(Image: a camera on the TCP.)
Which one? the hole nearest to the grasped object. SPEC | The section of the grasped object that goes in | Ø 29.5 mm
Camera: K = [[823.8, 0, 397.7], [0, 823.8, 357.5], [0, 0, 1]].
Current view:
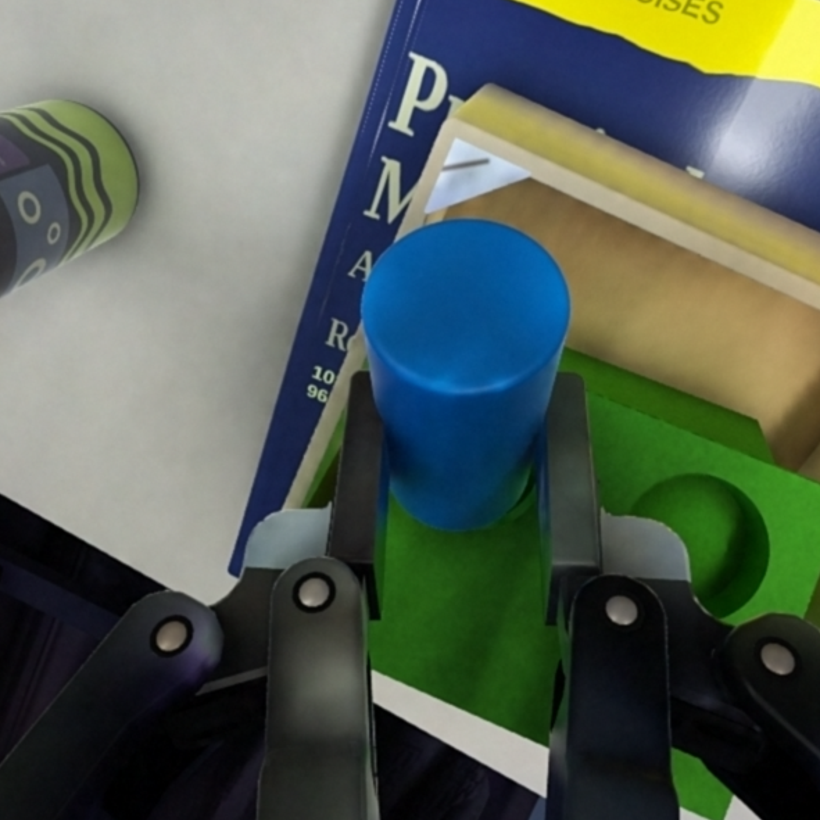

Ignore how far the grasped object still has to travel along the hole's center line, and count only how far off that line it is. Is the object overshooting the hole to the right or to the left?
left
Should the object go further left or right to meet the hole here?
right
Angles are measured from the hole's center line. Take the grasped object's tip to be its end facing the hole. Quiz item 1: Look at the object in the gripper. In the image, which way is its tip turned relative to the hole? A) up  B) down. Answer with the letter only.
B
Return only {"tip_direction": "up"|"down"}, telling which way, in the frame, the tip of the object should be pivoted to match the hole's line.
{"tip_direction": "up"}
